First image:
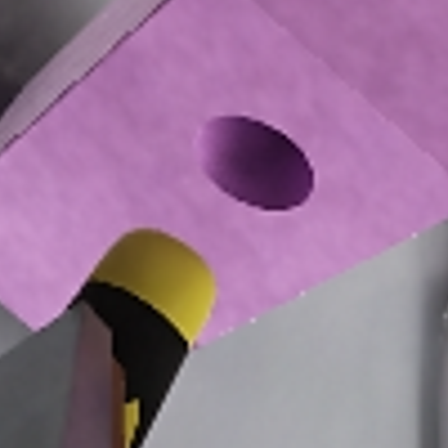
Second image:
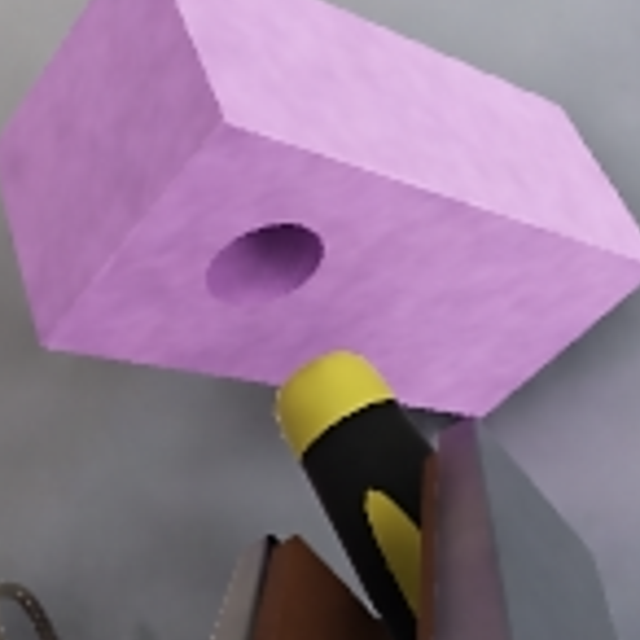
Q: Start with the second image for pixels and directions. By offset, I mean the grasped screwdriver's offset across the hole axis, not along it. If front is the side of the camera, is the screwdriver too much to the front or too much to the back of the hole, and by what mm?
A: Too much to the back, 4 mm.
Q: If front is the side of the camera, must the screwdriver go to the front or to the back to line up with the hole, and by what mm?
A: To the front, 4 mm.
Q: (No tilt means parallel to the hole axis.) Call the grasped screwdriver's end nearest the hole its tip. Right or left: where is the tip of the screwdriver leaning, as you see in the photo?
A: left
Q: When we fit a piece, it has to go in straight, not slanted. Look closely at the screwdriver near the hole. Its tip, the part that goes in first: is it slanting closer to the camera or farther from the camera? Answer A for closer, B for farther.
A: A
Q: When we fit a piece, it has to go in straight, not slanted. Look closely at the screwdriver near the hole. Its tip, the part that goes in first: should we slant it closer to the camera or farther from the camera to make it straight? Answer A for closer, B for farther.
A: B
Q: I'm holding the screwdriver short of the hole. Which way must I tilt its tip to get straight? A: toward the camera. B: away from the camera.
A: B
